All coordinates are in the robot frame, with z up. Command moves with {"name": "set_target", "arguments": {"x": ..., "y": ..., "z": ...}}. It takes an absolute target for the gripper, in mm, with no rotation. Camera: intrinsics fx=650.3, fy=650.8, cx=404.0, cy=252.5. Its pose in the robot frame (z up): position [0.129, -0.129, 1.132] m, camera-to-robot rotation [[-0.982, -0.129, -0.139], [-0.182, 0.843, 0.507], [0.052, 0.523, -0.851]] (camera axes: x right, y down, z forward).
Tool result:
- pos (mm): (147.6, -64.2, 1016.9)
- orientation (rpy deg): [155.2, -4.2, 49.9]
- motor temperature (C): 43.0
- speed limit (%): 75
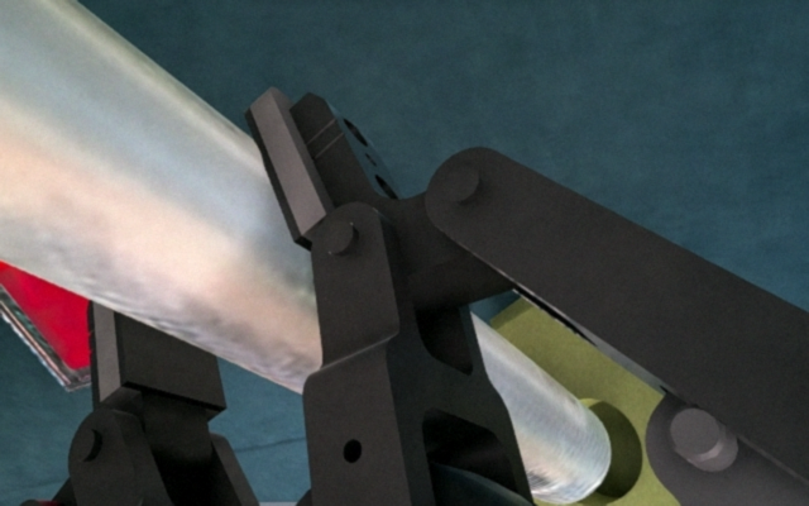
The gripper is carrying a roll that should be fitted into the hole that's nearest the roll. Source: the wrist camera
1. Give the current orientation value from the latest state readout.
[155.2, -4.2, 49.9]
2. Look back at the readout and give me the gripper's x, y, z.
(147.6, -64.2, 1016.9)
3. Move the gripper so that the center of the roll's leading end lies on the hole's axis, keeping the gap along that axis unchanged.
{"name": "set_target", "arguments": {"x": 144.6, "y": -66.6, "z": 1018.8}}
